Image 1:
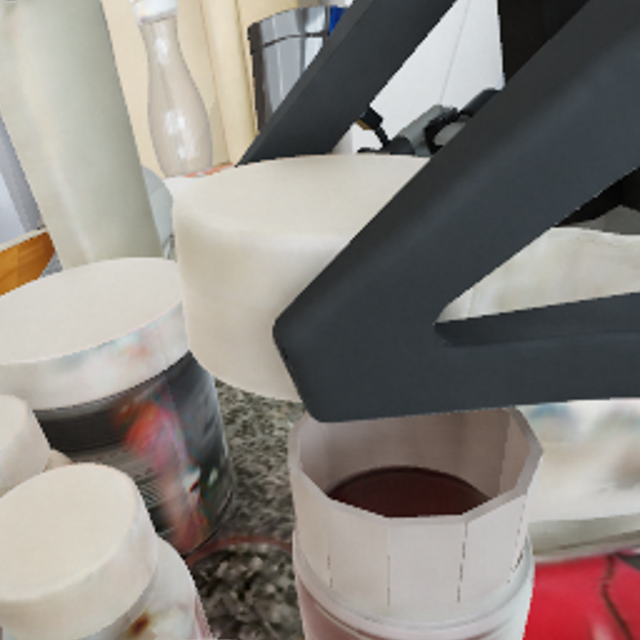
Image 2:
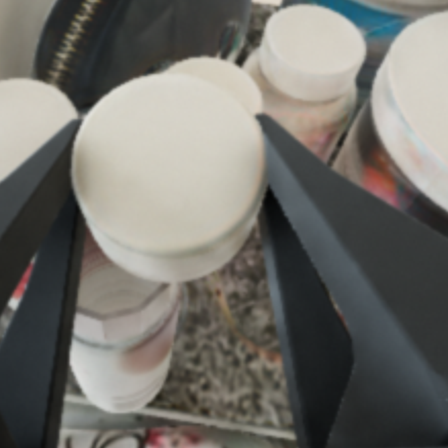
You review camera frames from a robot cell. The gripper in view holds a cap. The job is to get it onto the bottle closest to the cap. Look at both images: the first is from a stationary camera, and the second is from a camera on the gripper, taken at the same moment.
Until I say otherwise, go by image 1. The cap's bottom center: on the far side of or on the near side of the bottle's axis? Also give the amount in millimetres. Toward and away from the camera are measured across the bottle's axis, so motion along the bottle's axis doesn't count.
11 mm to the far side

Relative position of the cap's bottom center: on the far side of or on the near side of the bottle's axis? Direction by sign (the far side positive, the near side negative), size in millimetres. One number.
11
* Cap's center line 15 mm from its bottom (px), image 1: (322,236)
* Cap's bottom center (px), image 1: (316,334)

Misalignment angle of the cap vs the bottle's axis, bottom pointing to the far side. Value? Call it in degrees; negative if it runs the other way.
0
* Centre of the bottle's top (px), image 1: (403,439)

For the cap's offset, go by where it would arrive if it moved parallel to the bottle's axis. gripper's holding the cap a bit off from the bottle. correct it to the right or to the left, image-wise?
to the right

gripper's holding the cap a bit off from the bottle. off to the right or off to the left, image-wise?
to the left
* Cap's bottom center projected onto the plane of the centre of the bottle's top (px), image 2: (169,218)
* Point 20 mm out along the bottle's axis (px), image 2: (106,207)
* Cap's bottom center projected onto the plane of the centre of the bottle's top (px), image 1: (323,403)
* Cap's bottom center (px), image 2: (171,193)
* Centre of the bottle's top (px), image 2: (110,245)
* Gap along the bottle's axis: 13 mm

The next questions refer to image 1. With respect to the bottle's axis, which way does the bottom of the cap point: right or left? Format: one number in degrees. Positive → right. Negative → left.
-8

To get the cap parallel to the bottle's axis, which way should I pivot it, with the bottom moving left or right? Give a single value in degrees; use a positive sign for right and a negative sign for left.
8
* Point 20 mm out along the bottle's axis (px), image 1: (405,314)
